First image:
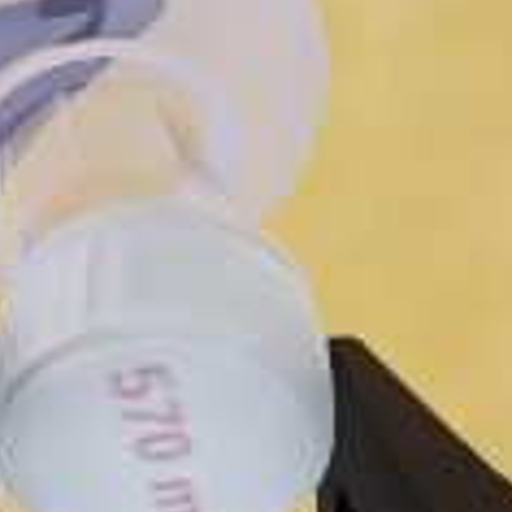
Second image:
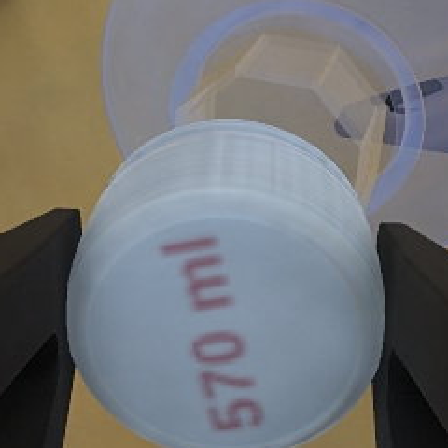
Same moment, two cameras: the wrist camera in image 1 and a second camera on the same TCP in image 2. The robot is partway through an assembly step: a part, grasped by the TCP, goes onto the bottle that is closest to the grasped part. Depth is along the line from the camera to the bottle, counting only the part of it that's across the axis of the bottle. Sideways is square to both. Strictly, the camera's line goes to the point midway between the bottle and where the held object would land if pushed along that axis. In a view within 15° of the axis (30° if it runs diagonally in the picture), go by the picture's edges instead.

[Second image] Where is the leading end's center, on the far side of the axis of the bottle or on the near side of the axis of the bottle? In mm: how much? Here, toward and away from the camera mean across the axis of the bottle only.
Far side, 3 mm
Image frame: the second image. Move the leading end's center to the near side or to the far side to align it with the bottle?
Near side
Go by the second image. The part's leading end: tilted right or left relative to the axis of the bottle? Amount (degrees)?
Left, 13 degrees
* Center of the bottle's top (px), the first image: (122, 253)
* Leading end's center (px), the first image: (158, 324)
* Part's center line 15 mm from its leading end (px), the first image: (157, 429)
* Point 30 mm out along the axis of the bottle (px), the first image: (185, 447)
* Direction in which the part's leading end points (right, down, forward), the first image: [-0.01, -0.48, 0.88]
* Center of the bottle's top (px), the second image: (267, 166)
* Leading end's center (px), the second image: (229, 242)
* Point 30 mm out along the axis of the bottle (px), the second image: (200, 282)
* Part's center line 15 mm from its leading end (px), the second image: (224, 317)
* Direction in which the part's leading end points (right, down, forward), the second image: [0.06, -0.35, 0.94]
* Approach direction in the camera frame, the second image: [0.28, -0.30, 0.91]
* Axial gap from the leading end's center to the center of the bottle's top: 16 mm
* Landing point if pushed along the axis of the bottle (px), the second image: (261, 186)
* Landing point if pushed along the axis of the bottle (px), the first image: (128, 232)
